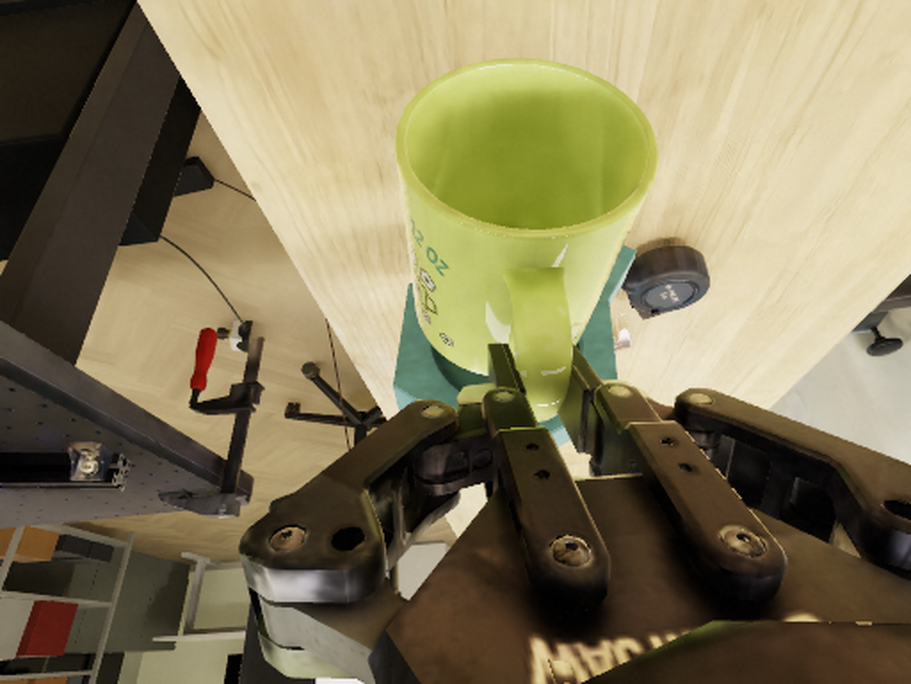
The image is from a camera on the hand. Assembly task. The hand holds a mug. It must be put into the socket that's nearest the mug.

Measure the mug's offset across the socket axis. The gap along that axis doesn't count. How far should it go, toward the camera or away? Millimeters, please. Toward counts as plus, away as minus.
-9.5 mm

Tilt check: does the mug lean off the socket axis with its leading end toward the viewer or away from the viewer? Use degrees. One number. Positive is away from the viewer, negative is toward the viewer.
+2

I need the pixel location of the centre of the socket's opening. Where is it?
(506, 337)

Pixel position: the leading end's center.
(501, 300)

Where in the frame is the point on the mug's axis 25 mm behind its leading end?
(506, 269)

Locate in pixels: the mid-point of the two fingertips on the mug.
(529, 369)

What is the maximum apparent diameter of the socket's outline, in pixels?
154 px

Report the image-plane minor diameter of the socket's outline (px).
129 px

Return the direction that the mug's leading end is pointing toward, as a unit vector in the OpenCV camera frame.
[-0.01, 0.49, 0.87]

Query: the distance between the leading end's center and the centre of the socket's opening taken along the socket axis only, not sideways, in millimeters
47.8 mm

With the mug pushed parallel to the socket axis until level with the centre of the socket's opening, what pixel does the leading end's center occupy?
(495, 350)

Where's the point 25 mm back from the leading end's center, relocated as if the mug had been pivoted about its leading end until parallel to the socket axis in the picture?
(505, 267)
